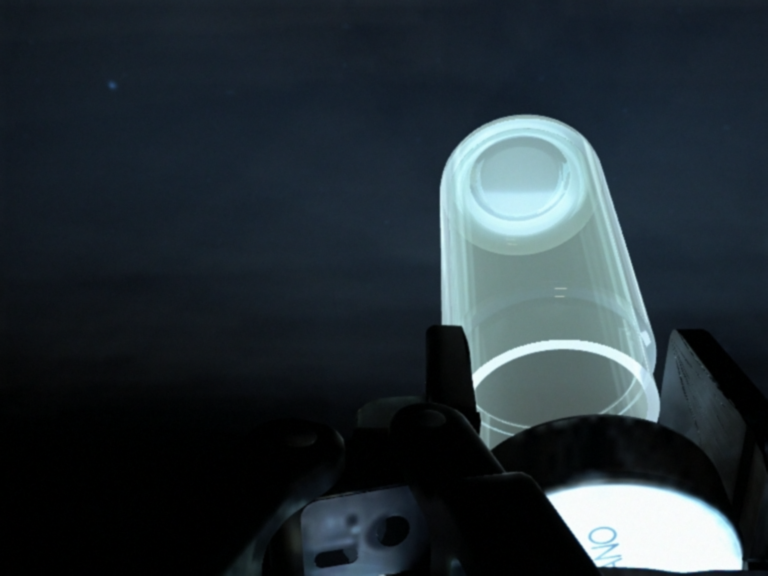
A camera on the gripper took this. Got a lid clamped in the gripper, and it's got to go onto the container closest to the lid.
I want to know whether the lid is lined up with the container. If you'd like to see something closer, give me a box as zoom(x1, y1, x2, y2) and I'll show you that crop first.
zoom(308, 116, 768, 576)
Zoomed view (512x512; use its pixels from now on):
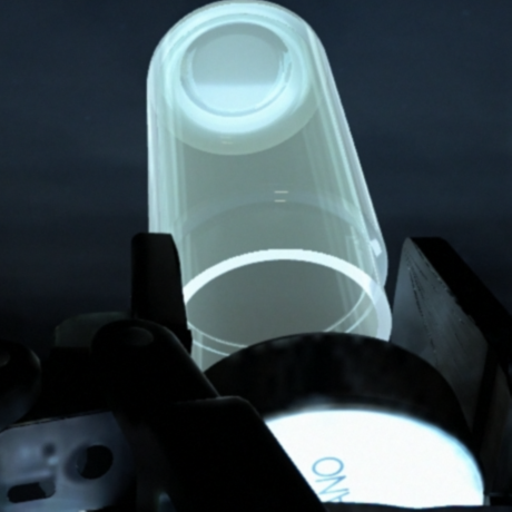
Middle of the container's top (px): (275, 334)
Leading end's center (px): (310, 437)
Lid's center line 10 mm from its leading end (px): (321, 491)
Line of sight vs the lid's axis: 50 deg
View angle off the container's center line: 46 deg
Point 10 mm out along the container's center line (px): (282, 379)
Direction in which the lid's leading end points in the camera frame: [0.03, -0.57, 0.82]
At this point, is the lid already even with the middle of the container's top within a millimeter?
No
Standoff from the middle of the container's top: 2.2 cm
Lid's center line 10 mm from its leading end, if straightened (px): (319, 493)
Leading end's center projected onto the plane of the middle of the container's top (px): (292, 332)
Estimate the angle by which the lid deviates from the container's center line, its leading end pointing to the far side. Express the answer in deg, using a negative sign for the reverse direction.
+2
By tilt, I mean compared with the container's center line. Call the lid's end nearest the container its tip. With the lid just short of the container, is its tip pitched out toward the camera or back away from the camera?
Back away from the camera
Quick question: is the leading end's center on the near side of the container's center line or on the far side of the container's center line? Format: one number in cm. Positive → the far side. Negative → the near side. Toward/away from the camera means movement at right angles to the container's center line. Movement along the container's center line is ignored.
0.0
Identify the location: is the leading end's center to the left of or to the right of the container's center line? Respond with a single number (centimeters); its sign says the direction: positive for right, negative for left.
+0.3
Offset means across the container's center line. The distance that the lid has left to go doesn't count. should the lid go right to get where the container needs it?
no
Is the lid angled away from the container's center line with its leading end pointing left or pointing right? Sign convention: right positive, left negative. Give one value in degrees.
-2
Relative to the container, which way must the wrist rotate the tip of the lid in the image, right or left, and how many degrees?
Right, 2 degrees
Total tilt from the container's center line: 3 deg
